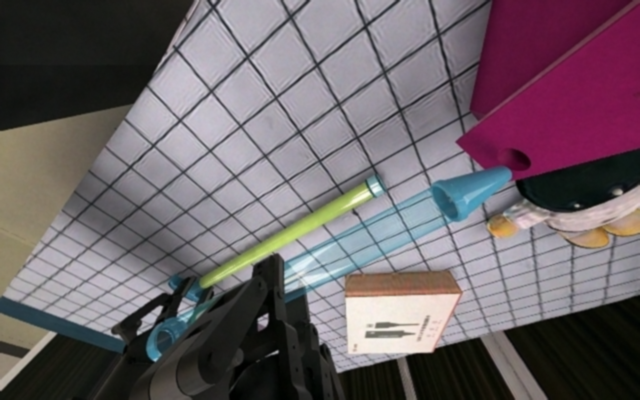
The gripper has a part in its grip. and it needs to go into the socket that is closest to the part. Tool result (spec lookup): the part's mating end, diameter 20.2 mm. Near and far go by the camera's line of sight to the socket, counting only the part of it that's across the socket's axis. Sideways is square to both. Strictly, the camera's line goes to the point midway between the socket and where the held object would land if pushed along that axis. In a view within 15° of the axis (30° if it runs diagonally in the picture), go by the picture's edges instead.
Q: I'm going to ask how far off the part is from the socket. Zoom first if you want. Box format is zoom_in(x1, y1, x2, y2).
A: zoom_in(400, 100, 550, 250)
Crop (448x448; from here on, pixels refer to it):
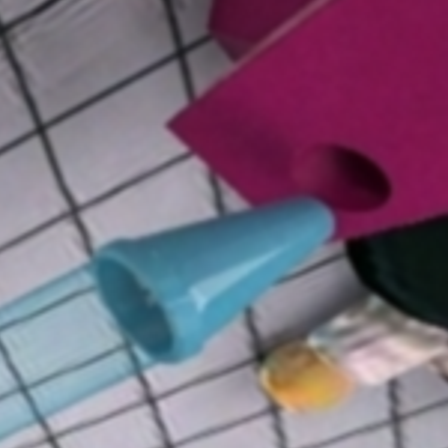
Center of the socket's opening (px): [337, 178]
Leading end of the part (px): [315, 215]
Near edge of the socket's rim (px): [364, 155]
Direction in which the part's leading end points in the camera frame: [0.88, -0.47, -0.11]
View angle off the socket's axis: 54°
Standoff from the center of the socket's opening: 0.010 m
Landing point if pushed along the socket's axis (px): [348, 186]
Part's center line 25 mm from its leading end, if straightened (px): [234, 284]
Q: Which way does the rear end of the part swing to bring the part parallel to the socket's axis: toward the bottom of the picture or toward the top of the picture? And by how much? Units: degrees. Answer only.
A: 14° down
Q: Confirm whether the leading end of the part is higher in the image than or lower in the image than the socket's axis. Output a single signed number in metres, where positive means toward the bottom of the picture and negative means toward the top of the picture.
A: 0.003
